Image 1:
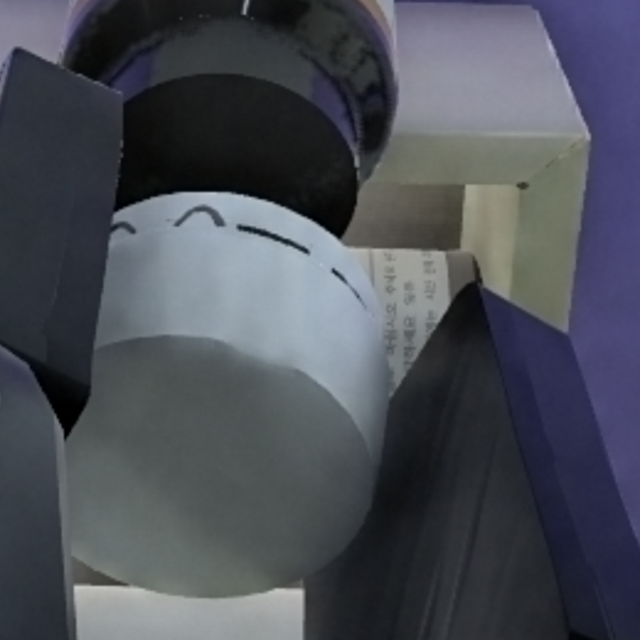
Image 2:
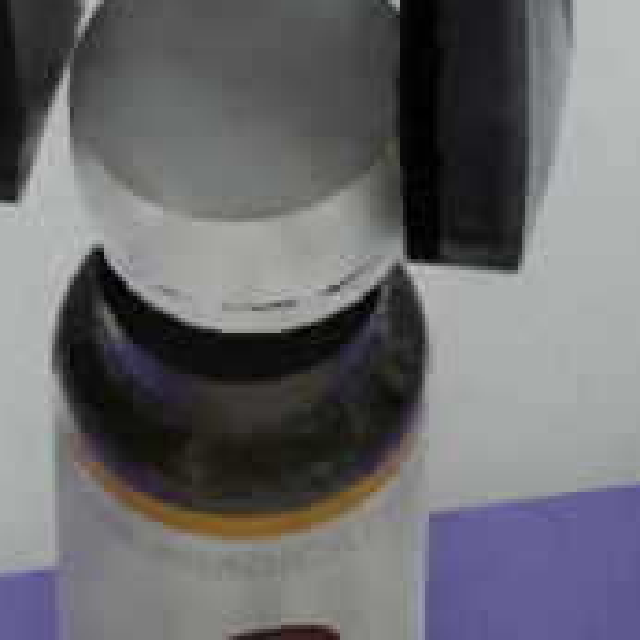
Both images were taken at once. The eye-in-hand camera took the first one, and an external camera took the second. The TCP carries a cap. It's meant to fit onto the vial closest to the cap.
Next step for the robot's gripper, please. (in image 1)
Tilt the cap's rear end 4.2 degrees right, pivoting on its leading end. Move the cap 2 mm towards the camera. Then guide it straight on.
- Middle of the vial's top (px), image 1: [221, 187]
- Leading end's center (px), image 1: [218, 321]
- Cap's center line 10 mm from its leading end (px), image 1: [198, 433]
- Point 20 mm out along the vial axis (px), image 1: [207, 392]
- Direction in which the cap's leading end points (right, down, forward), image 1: [0.06, -0.57, 0.82]
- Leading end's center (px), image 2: [256, 192]
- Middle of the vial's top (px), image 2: [241, 260]
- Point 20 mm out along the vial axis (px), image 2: [241, 80]
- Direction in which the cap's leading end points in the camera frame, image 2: [0.05, 0.54, 0.84]
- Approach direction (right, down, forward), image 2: [-0.02, 0.56, 0.83]
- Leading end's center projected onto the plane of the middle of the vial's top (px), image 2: [256, 289]
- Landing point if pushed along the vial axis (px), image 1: [224, 215]
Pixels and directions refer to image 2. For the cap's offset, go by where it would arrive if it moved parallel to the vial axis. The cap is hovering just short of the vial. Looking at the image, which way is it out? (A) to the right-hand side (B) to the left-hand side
A
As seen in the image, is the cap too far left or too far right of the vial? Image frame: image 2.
Too far right
